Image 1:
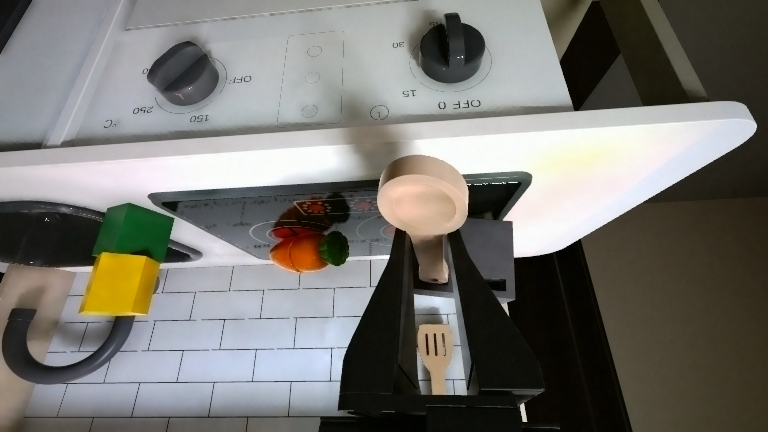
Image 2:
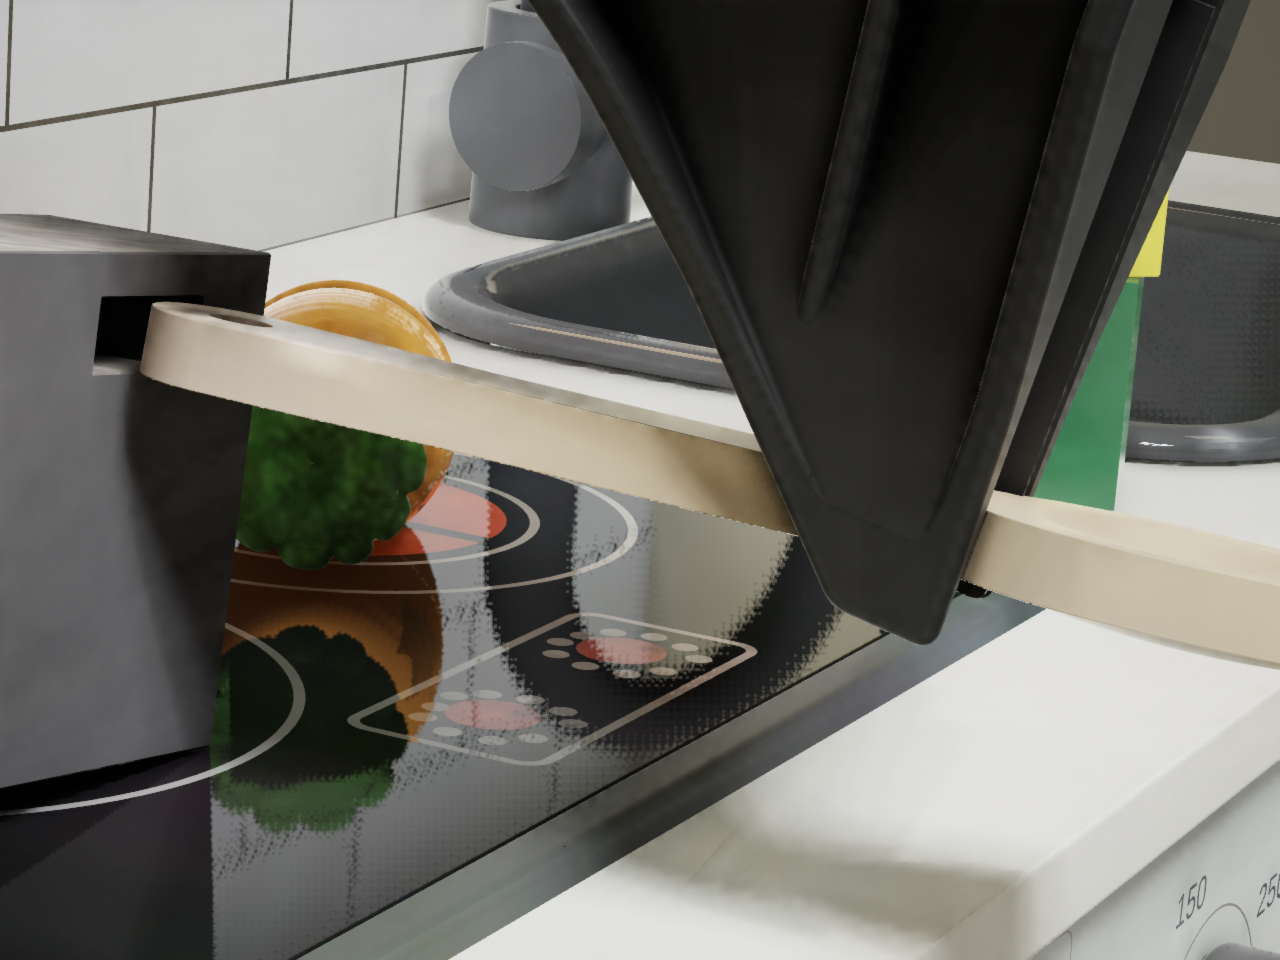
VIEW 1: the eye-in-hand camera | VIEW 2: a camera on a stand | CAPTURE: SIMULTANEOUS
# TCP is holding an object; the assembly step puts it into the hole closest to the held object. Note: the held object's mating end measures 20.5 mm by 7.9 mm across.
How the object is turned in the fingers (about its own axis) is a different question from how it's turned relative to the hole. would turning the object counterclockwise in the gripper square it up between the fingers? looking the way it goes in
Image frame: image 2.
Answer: yes
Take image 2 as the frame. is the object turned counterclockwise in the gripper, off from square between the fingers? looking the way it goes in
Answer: no
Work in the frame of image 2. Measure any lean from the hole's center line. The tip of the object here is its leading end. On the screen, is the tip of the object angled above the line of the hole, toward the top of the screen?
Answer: Yes
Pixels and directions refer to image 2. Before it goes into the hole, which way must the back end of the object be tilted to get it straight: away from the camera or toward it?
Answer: The back end must be tilted 6° toward the camera.
